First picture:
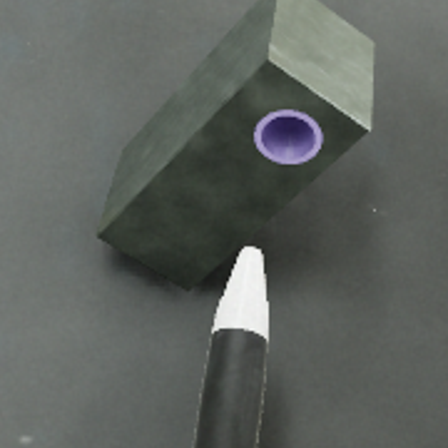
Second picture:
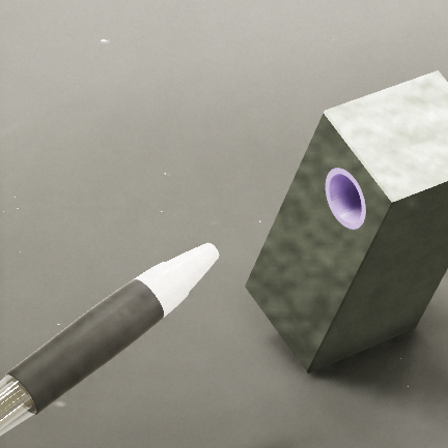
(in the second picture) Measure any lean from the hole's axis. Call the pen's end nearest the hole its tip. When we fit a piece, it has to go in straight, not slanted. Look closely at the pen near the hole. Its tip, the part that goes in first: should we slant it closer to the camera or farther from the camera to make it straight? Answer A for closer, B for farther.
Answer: B

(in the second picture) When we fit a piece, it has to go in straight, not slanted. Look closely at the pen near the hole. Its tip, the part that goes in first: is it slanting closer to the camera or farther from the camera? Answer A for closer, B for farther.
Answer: A

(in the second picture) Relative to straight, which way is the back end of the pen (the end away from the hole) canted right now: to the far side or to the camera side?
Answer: Far side

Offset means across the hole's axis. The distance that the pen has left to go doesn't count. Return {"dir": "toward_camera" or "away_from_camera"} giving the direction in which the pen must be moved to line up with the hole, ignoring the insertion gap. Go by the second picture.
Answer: {"dir": "toward_camera"}

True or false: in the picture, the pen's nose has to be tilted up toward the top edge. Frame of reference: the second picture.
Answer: False
